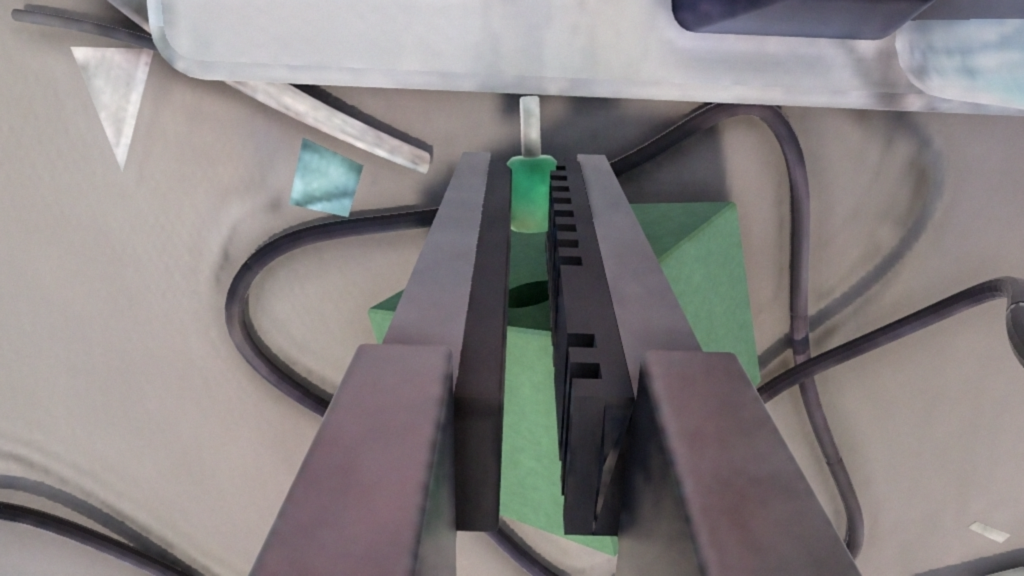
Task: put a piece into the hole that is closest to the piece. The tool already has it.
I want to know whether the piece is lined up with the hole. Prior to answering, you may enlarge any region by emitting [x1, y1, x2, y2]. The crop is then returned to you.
[410, 30, 730, 350]
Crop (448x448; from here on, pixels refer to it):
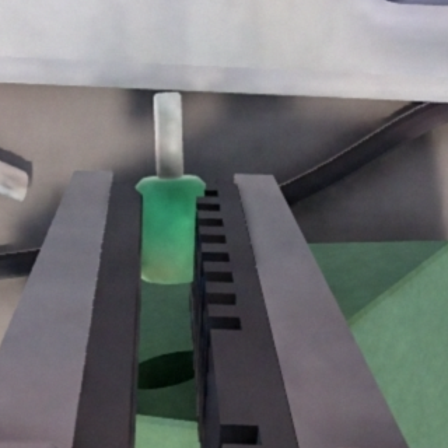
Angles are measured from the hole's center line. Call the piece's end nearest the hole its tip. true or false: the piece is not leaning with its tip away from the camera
true
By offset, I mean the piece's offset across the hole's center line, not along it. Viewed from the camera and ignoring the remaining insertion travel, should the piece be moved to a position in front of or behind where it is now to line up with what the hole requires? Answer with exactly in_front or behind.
in_front
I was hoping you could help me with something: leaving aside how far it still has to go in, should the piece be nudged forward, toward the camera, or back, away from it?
forward
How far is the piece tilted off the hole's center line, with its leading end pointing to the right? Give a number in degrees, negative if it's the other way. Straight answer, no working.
-11
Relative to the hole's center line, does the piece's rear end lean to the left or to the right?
Right
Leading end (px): (173, 277)
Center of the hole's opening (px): (167, 369)
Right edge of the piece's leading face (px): (210, 275)
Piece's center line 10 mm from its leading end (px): (169, 168)
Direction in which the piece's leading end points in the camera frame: [0.04, 0.96, 0.29]
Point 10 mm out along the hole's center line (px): (142, 268)
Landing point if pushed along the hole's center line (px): (191, 352)
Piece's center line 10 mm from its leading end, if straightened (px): (148, 172)
